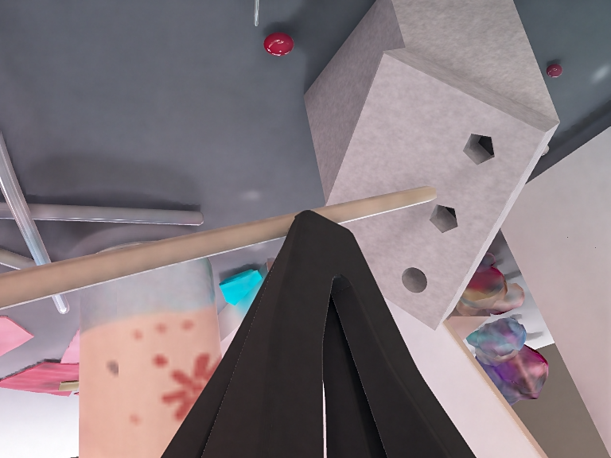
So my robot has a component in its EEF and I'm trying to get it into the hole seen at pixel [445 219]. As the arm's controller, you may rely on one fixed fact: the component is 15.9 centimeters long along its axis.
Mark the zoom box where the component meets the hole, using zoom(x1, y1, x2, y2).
zoom(350, 120, 510, 280)
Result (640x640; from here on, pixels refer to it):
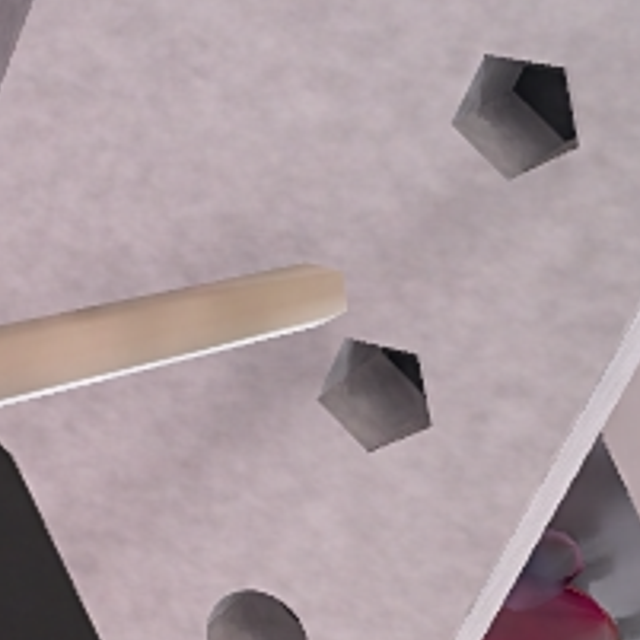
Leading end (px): (331, 293)
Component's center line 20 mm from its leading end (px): (195, 325)
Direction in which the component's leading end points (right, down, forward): [0.61, -0.15, 0.78]
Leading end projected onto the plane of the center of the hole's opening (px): (375, 264)
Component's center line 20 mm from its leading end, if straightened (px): (216, 368)

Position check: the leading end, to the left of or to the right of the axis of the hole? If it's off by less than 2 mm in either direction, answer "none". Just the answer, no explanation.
none

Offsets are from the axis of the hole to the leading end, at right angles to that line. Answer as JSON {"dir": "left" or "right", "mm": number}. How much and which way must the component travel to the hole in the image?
{"dir": "right", "mm": 1.3}

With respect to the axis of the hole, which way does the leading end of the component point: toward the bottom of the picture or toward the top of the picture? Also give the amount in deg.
8° down

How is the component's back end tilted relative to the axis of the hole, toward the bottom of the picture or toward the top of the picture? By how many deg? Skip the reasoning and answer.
8° up

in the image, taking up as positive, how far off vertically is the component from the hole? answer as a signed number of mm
+10.4 mm

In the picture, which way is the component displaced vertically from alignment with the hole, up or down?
Up
